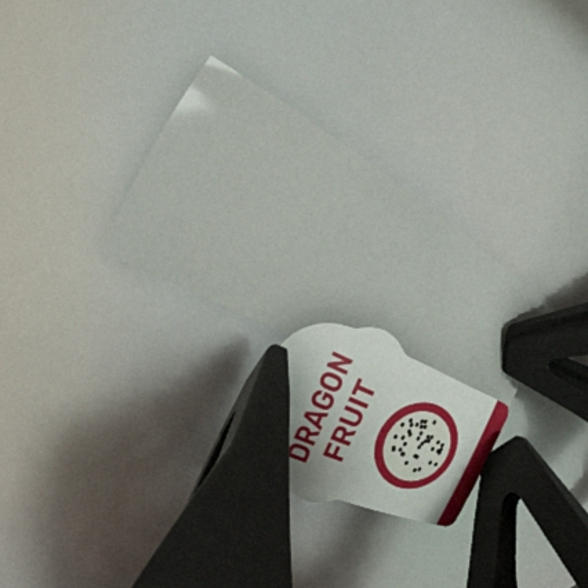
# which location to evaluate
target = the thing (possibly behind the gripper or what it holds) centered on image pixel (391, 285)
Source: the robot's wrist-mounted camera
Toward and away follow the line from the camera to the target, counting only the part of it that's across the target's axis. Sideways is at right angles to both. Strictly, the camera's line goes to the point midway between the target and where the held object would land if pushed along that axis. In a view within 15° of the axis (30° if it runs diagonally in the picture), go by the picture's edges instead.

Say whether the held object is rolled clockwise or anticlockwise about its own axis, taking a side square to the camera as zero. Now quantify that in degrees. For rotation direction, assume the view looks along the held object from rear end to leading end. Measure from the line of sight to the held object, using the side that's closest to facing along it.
19° anticlockwise
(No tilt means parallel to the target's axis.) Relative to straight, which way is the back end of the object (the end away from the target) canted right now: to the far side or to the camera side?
Camera side
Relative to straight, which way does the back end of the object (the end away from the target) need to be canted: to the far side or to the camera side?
Far side
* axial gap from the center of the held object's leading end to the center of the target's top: 20.0 mm
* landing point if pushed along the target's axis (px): (347, 398)
